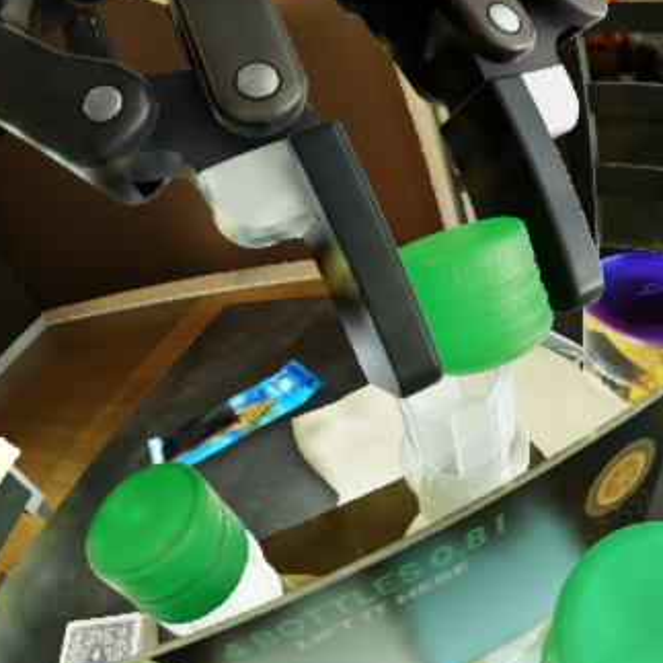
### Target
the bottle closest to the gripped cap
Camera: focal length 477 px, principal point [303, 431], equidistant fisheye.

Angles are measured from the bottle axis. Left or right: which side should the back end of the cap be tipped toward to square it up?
Right

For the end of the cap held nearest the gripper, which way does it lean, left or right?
left

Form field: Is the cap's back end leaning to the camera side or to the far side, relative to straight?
The back end leans 16° to the far side.

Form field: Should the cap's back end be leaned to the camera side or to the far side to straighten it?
The back end should be leaned 16° to the camera side.

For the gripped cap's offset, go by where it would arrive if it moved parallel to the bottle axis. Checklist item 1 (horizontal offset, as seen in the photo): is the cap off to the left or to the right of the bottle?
Right

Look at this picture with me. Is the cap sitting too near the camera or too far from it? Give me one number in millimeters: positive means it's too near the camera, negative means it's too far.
-3 mm

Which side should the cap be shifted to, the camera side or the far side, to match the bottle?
The camera side, 3 mm.

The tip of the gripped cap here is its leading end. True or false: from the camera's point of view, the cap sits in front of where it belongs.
False
